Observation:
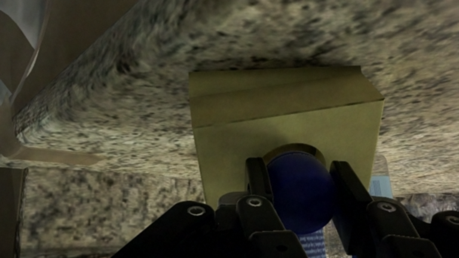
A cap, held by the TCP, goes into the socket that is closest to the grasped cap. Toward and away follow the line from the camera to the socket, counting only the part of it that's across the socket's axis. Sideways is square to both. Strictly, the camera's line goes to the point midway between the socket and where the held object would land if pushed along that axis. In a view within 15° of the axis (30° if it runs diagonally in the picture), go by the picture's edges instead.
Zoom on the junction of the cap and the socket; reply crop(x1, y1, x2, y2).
crop(220, 110, 350, 240)
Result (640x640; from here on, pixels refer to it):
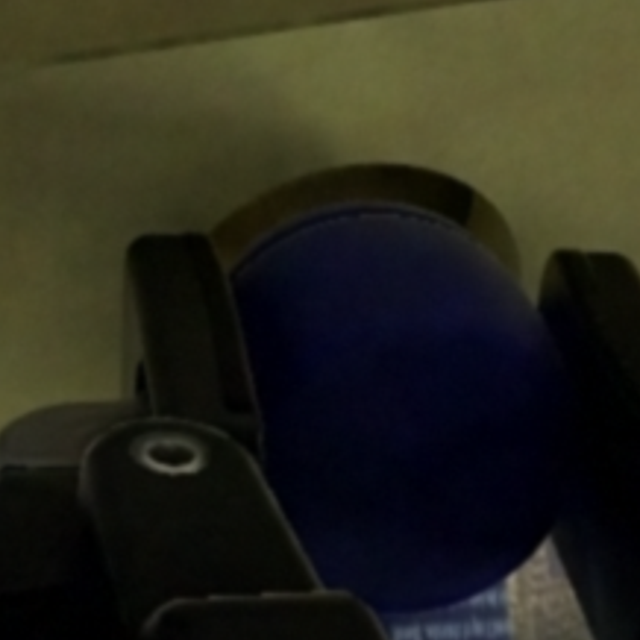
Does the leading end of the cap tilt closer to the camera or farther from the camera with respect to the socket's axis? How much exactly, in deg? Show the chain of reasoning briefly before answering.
Leading end at (355, 345)
20 mm back along its center line: (398, 452)
If it were straight, that would be at (419, 507)
The difference has a component of 50.1 px closer to the camera
At about 8.06 px/mm, that's 50.1 / 8.06 = 6.2 mm
Its rear end leans asin(6.2 / 20) = 18° that way, so its leading end points farther from the camera
Answer: 18° farther
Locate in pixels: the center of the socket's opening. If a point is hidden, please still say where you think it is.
(342, 309)
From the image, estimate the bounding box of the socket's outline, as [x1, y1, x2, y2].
[161, 163, 520, 441]
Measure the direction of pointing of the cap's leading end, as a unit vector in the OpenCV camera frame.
[-0.02, -0.31, 0.95]
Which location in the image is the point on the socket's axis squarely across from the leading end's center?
(356, 346)
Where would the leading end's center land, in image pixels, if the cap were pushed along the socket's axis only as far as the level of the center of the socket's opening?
(341, 308)
